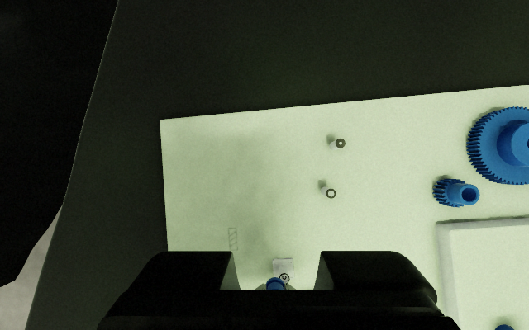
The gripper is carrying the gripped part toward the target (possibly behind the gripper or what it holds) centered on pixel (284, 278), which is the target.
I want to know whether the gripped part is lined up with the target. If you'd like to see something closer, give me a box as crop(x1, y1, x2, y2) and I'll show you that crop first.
crop(210, 230, 310, 330)
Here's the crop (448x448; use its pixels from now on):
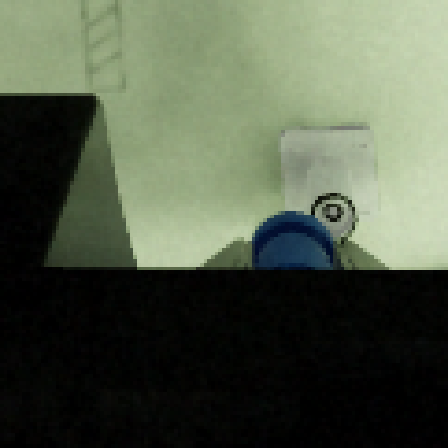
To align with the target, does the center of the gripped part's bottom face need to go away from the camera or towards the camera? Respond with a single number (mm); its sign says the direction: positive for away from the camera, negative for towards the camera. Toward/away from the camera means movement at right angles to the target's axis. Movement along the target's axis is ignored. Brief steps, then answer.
Leading end at [292, 256], target at [333, 218]
Gap along the axis ≈ 12.4 mm
Pushed straight on, it lands at [292, 216]
Its miss has a component of 3.5 px towards the camera
Scale that way ≈ 5.84 px/mm
Offset = 3.5 / 5.84 = 0.6 mm
=> 0.6
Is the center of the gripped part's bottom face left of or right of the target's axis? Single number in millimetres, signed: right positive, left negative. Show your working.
Leading end at [292, 256], target at [333, 218]
Gap along the axis ≈ 12.4 mm
Pushed straight on, it lands at [292, 216]
Its miss has a component of 41.5 px left
Scale that way ≈ 5.73 px/mm
Offset = 41.5 / 5.73 = 7.2 mm
=> -7.2
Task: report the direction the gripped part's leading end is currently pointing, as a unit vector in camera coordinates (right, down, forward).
[0.04, 0.06, 1.00]
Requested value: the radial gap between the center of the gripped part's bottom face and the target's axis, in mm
7.3 mm
